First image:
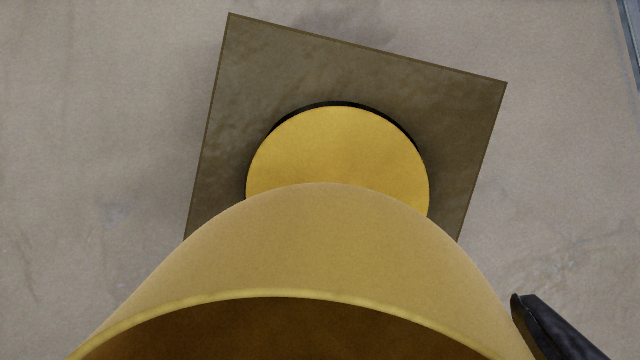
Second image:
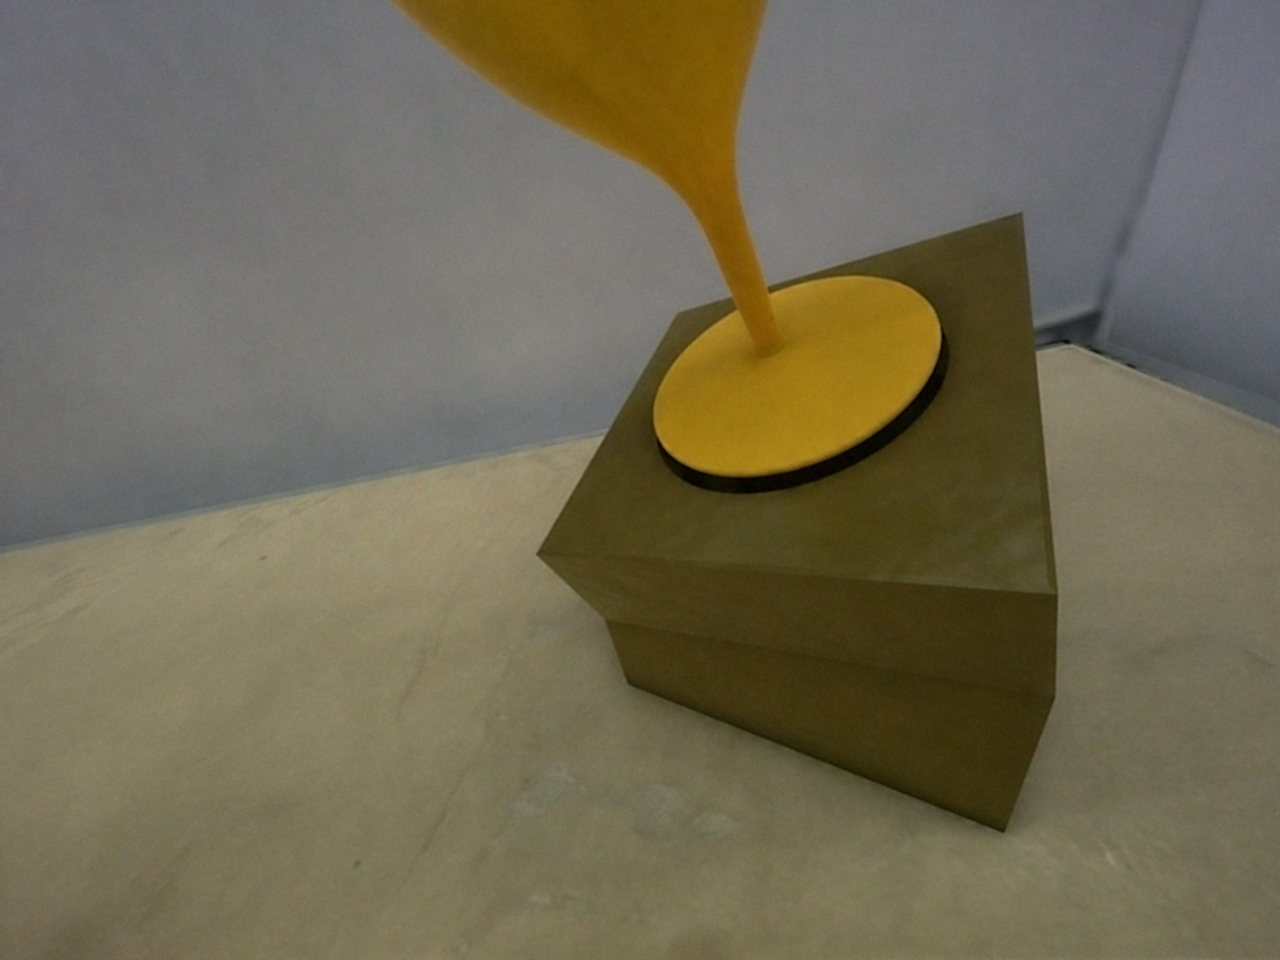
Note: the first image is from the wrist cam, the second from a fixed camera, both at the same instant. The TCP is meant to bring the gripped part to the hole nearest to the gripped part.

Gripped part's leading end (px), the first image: [336, 196]
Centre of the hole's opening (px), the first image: [336, 194]
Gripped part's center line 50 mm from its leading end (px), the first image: [333, 241]
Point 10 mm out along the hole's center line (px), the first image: [334, 200]
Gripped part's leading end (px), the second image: [779, 371]
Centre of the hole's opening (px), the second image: [783, 384]
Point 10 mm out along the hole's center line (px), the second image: [771, 356]
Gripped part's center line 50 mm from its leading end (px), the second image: [711, 191]
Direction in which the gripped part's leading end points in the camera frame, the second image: [0.47, 0.62, 0.63]
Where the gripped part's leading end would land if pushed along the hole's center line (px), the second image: [784, 383]
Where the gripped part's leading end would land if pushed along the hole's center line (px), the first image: [337, 193]

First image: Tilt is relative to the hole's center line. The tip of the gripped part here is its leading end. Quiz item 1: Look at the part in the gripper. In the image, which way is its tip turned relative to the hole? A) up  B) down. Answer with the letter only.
A

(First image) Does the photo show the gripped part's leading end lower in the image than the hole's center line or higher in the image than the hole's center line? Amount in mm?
0 mm

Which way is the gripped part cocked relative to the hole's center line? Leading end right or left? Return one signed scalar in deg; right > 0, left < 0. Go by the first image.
-1
